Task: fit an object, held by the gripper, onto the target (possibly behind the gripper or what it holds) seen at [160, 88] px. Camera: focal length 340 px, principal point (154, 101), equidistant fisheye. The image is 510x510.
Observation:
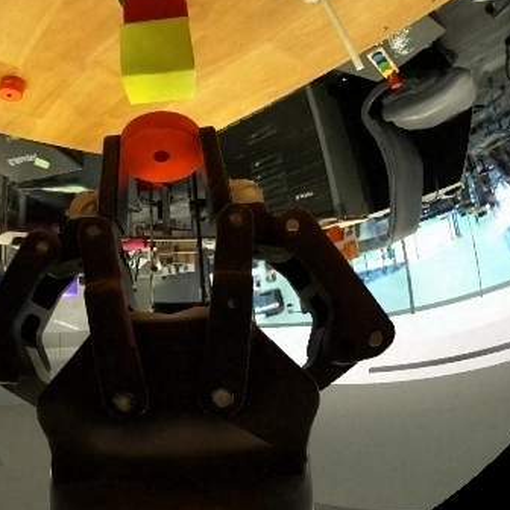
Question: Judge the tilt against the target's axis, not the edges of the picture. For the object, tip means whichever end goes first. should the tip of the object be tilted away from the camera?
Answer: no

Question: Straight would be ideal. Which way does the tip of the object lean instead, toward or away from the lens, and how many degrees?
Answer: Away from the lens, 21°

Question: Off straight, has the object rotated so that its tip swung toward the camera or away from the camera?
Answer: Away from the camera

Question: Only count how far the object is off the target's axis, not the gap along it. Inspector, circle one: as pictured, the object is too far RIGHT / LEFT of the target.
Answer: Left

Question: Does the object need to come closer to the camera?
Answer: No.
